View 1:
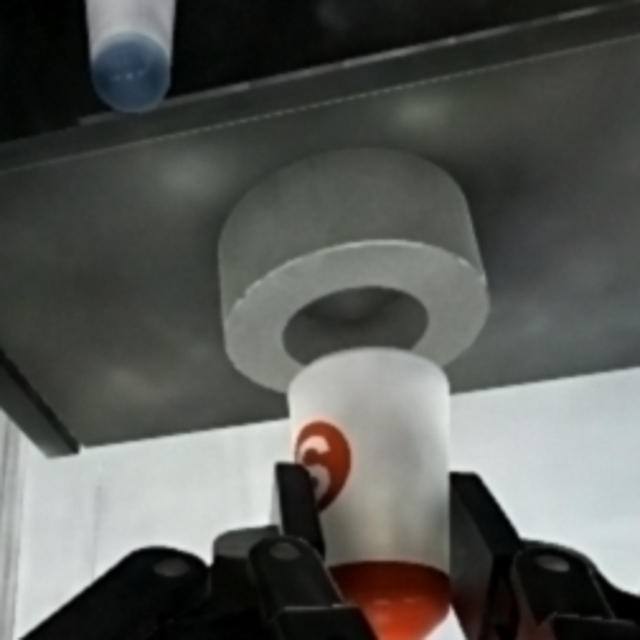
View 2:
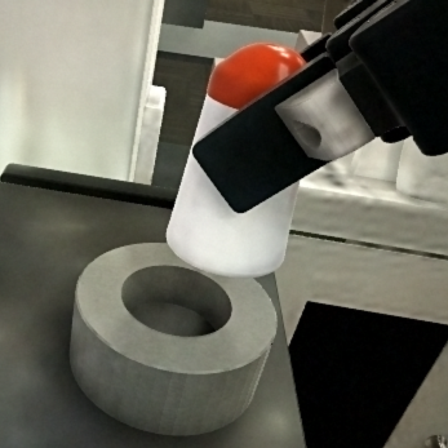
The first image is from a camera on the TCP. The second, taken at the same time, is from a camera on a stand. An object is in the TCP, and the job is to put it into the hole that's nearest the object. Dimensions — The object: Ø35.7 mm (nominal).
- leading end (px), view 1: [366, 386]
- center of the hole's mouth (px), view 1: [354, 332]
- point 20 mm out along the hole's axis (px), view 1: [365, 401]
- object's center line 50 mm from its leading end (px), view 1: [377, 603]
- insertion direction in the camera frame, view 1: [-0.05, -0.90, 0.44]
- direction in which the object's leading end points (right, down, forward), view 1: [0.03, -0.90, 0.43]
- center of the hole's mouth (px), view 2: [176, 298]
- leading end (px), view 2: [223, 249]
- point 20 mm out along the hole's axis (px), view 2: [187, 248]
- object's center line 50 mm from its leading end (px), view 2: [264, 84]
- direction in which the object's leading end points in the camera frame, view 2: [-0.12, 0.86, 0.50]
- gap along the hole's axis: 22 mm
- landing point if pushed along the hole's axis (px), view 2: [208, 304]
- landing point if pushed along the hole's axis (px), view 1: [354, 307]

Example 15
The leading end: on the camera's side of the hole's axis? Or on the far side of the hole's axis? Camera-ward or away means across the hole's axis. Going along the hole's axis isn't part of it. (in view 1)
camera's side

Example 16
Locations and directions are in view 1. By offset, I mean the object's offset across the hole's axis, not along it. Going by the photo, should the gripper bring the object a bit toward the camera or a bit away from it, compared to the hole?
A bit away from the camera, 10 mm.

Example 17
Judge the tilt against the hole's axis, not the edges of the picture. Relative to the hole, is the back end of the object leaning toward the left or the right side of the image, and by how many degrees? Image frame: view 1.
Toward the left side, 5 degrees

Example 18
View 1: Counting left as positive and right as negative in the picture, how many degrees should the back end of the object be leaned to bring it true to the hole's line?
-5°

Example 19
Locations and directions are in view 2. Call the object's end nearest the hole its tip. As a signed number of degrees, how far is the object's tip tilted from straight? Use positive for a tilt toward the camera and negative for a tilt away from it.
+5°
